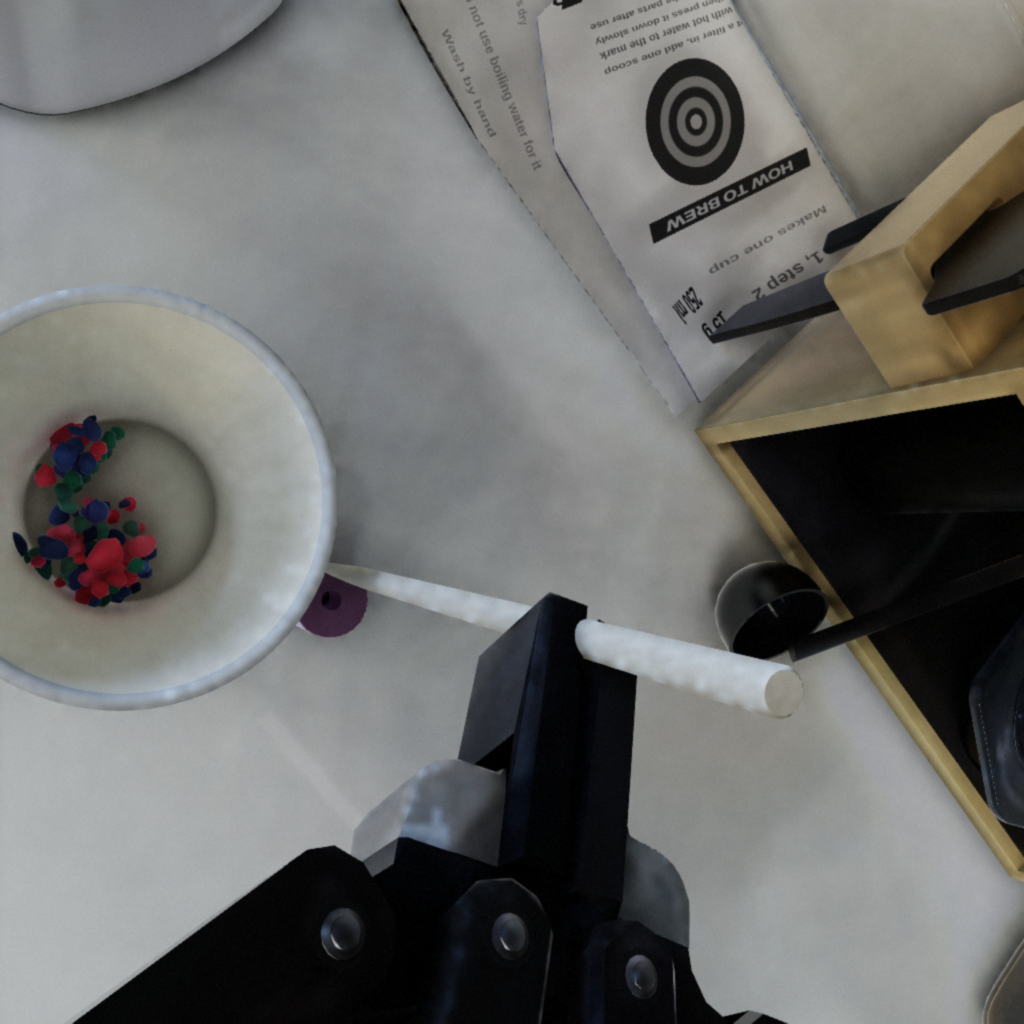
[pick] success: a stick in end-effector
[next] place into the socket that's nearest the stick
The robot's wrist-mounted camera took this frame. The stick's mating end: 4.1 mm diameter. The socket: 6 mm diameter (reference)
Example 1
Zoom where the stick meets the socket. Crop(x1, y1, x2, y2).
crop(220, 470, 380, 630)
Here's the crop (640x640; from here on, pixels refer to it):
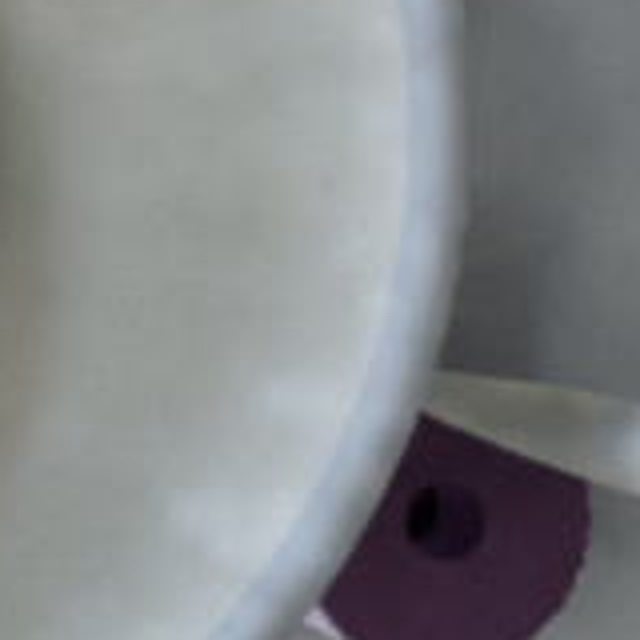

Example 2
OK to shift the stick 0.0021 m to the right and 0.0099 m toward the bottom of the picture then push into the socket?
Yes. It's already straight, so go ahead.

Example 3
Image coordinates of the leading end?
(435, 393)

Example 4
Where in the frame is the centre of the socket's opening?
(446, 521)

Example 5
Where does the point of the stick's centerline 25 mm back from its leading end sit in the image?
(508, 413)

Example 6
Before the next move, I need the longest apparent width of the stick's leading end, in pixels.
46

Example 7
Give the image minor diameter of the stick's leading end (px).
45

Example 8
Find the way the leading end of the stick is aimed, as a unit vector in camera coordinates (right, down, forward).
[-0.37, 0.00, 0.93]

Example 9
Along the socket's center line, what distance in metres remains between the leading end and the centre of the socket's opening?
Unclear from nearly end-on: about 0.0020 to 0.0340 m. A side view would settle it.

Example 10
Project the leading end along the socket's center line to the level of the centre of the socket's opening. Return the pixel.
(418, 390)

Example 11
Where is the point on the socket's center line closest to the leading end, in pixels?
(463, 526)
